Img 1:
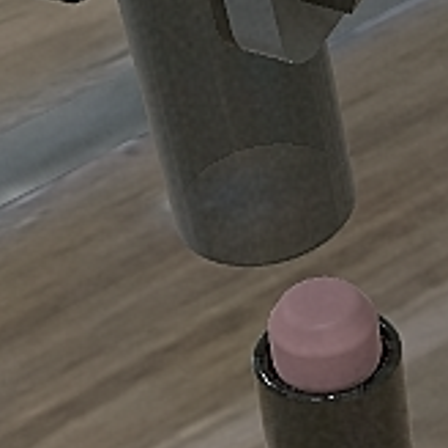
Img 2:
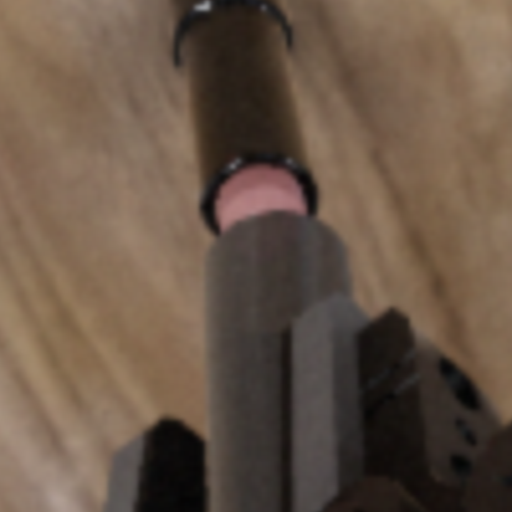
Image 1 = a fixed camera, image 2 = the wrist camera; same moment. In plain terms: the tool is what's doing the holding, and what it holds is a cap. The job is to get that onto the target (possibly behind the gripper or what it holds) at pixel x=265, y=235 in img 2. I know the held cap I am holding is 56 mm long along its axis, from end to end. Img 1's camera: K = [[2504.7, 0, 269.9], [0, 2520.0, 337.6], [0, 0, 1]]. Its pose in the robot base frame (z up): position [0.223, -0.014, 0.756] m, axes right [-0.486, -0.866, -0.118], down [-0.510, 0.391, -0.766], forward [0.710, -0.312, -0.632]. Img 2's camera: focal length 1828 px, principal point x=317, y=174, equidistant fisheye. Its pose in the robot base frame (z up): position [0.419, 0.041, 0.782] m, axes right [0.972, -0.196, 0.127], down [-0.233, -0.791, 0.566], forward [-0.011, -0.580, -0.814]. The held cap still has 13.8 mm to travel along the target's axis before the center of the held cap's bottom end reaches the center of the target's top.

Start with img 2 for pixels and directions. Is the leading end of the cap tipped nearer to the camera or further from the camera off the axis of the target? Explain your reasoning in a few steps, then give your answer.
Leading end at x=277, y=274
10 mm back along its center line: x=281, y=321
If it were straight, that would be at x=287, y=326
The difference has a component of 5.4 px nearer to the camera
At about 6.51 px/mm, that's 5.4 / 6.51 = 0.8 mm
Its rear end leans asin(0.8 / 10) = 5° that way, so its leading end points further from the camera
Answer: Further
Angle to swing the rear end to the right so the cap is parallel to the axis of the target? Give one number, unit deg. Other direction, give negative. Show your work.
Leading end at x=277, y=274
10 mm back along its center line: x=281, y=321
If it were straight, that would be at x=287, y=326
The difference has a component of 4.6 px to the left
At about 8.49 px/mm, that's 4.6 / 8.49 = 0.5 mm
Its rear end leans asin(0.5 / 10) = 3° that way, so its leading end points to the right
Answer: 3
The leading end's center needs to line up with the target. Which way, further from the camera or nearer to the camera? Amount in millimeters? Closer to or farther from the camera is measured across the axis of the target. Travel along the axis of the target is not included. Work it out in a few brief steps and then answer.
Img 2: leading end at x=277, y=274, target at x=265, y=235
Img 1: leading end at x=265, y=203, target at x=319, y=299
Let g be the gap along the axis, d the offset away from img 2's camera, and s the offset to the right in img 2
s ≈ 0.6 mm
In img 2 it looks 5.0 mm out along the axis: 0.6 g + 0.8 d = 5.0
In img 1 it looks -4.1 mm across the axis (right is positive): 0.93 d - 0.36 s = -4.1
Solving: g = 13.9 mm, d = -4.2 mm
Answer: 4.2 mm further
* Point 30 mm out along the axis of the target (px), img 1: x=286, y=57
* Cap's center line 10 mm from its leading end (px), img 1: x=247, y=127
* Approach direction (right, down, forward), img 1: [0.12, 0.77, 0.63]
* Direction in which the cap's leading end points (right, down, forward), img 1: [0.17, 0.70, 0.69]
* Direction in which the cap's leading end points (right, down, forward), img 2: [-0.06, -0.51, 0.86]
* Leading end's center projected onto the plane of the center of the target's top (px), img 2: x=266, y=208
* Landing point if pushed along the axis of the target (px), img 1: x=281, y=310
